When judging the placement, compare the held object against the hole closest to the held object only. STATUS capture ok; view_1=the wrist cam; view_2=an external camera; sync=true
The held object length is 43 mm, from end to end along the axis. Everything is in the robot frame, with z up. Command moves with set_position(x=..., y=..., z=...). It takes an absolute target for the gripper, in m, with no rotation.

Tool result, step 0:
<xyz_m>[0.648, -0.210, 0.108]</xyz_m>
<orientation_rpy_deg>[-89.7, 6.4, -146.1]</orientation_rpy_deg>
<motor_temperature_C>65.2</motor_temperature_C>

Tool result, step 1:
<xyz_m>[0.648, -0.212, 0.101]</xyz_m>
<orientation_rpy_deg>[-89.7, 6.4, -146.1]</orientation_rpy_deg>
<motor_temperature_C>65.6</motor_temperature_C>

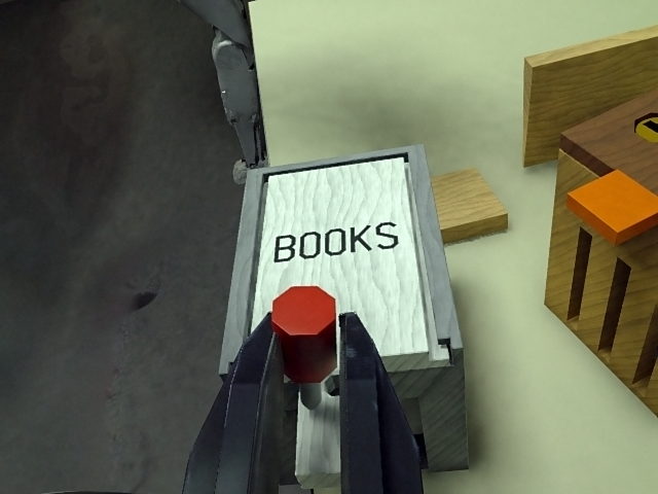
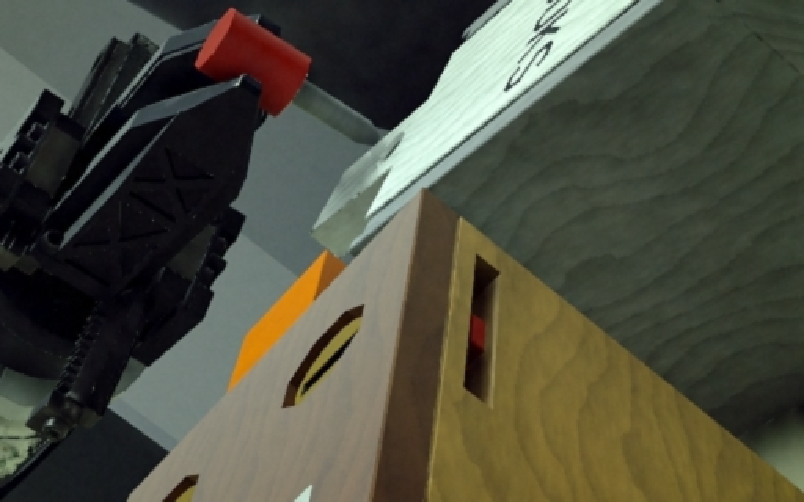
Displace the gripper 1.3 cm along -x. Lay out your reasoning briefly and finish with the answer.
Now at [0.648, -0.212, 0.101]
Move by [-0.013, 0.000, 0.000]
x: 0.648 - 0.013 = 0.635
y: -0.212 + 0.000 = -0.212
z: 0.101 + 0.000 = 0.101
Answer: set_position(x=0.635, y=-0.212, z=0.101)
